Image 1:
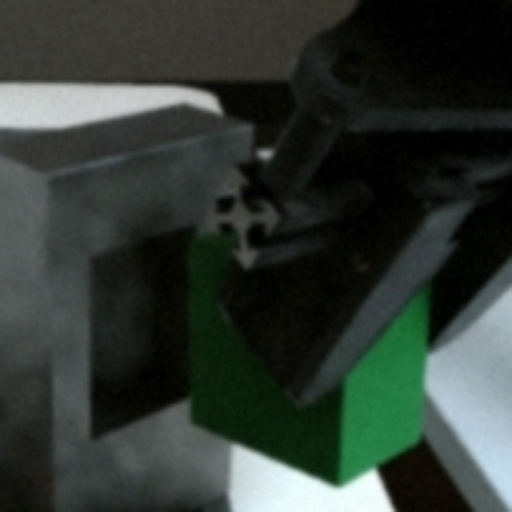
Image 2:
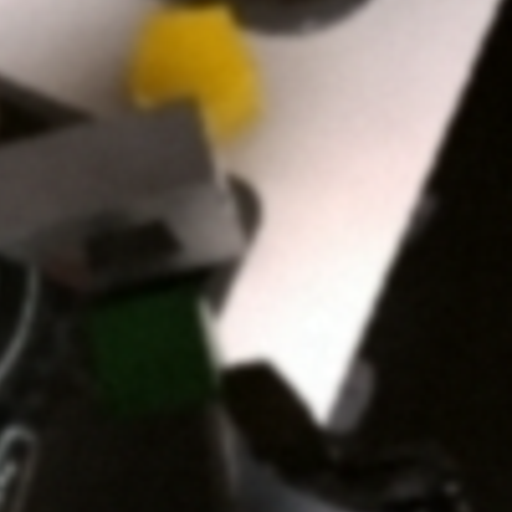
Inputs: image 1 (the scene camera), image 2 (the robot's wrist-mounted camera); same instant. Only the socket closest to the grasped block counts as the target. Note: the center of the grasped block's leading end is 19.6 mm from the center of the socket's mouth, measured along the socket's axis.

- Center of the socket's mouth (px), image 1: (143, 332)

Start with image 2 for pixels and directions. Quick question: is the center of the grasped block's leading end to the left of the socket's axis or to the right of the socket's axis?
Right

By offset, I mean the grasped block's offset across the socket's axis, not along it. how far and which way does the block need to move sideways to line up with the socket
5.0 mm left

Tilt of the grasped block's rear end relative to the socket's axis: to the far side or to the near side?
Near side

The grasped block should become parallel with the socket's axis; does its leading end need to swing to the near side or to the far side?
Near side

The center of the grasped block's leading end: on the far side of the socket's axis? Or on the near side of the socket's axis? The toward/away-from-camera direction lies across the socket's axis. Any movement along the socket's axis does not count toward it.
Near side
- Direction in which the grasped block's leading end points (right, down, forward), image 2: [-0.20, -0.87, 0.45]
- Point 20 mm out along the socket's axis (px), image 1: (209, 366)
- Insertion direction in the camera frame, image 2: [-0.20, -0.91, 0.37]
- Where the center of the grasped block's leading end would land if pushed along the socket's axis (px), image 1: (166, 287)
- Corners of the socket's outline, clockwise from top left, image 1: (89, 256), (196, 223), (189, 398), (90, 441)
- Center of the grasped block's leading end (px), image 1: (233, 317)
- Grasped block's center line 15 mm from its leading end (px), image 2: (167, 374)
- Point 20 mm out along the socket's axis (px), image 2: (136, 323)
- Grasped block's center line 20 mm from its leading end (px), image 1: (310, 343)
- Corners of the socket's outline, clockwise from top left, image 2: (46, 248), (160, 219), (185, 249), (89, 273)
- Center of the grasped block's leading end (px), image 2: (154, 313)
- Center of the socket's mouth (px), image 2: (121, 248)

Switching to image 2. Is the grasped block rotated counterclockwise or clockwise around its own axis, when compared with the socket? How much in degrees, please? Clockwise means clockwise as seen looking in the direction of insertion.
0.9 degrees clockwise

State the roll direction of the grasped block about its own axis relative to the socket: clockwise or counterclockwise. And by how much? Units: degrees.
0.9 degrees clockwise
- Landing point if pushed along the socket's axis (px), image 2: (138, 236)
